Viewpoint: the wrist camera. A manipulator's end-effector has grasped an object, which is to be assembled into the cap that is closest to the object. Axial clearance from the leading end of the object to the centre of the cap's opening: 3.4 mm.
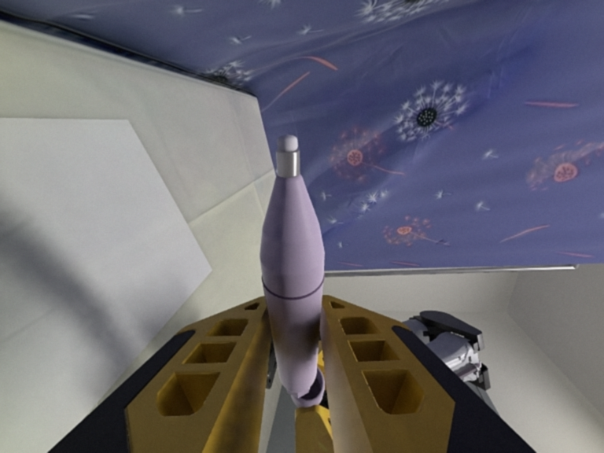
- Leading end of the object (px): [298, 380]
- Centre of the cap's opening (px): [307, 380]
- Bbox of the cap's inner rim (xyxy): [292, 364, 322, 400]
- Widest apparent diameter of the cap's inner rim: 36 px
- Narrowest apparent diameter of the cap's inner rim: 30 px
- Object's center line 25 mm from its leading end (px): [297, 360]
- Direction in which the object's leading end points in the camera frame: [0.01, 0.85, 0.53]
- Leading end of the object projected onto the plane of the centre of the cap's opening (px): [297, 382]
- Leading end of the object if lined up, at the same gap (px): [308, 378]

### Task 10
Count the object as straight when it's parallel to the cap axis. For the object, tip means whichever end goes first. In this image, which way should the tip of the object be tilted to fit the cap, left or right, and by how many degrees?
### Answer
Left, 3 degrees

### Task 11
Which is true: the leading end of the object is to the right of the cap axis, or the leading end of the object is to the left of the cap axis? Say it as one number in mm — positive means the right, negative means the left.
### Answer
-6

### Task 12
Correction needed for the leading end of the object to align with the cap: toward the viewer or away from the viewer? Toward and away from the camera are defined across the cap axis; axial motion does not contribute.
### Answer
Away
